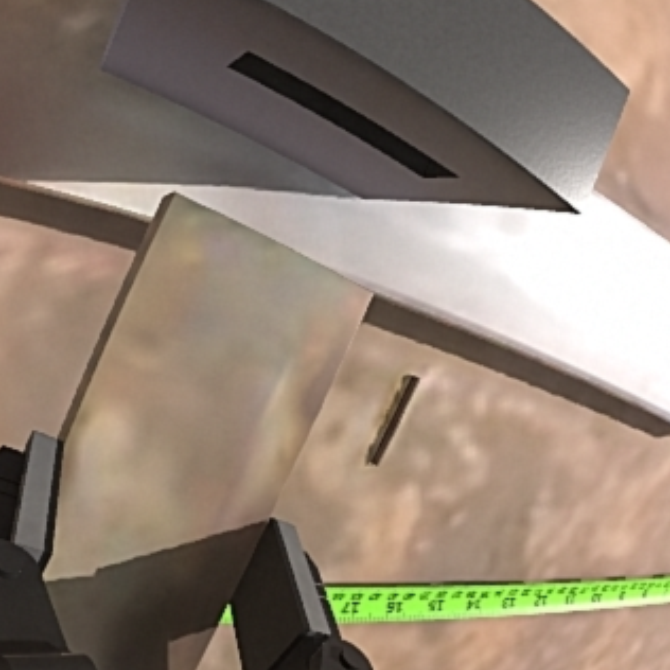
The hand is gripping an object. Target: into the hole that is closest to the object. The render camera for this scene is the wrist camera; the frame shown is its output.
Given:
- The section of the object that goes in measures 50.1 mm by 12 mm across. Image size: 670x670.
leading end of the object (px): (271, 243)
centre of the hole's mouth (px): (346, 118)
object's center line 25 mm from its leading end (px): (225, 347)
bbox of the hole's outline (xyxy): [226, 50, 460, 177]
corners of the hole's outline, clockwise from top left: (226, 66), (247, 50), (460, 177), (422, 177)
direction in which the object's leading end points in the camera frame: [0.40, -0.90, -0.15]
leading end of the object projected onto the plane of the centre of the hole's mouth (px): (333, 111)
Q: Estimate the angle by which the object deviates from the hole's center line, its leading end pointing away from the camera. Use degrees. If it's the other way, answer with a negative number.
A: 5
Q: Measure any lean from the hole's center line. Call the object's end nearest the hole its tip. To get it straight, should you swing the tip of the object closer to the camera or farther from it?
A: closer
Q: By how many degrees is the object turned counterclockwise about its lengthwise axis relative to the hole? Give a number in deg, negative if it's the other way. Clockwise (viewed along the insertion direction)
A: 0
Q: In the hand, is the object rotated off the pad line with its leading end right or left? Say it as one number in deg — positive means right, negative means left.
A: -1
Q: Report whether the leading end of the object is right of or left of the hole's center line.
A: left
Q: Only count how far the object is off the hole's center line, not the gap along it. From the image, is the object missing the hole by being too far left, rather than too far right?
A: Yes
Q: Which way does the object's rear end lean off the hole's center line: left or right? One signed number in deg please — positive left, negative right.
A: -1
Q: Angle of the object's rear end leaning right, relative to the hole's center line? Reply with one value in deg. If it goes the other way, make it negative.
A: 1
